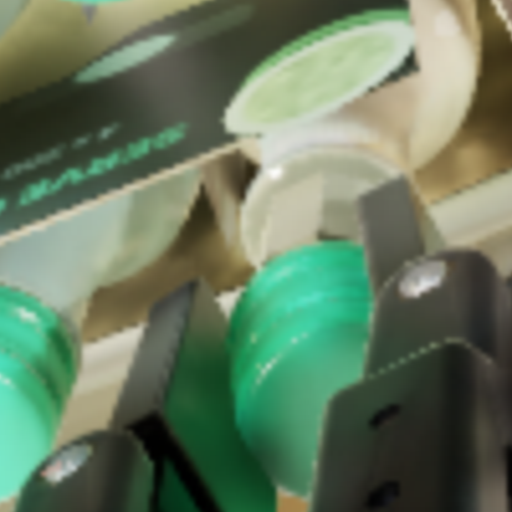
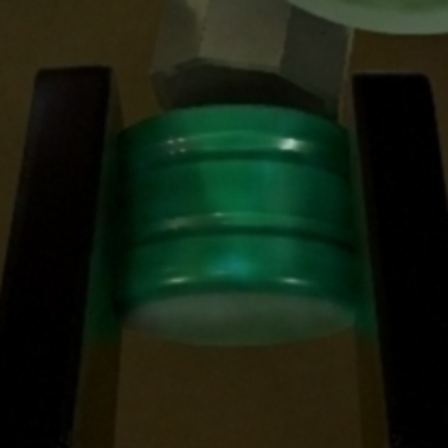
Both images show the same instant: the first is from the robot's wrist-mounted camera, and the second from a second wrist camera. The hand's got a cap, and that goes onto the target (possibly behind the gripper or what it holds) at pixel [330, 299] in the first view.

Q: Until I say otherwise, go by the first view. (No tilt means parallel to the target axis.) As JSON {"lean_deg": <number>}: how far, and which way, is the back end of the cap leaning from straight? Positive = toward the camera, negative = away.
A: {"lean_deg": 4}
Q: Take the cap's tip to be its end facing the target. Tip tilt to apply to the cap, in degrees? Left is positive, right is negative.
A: -9°
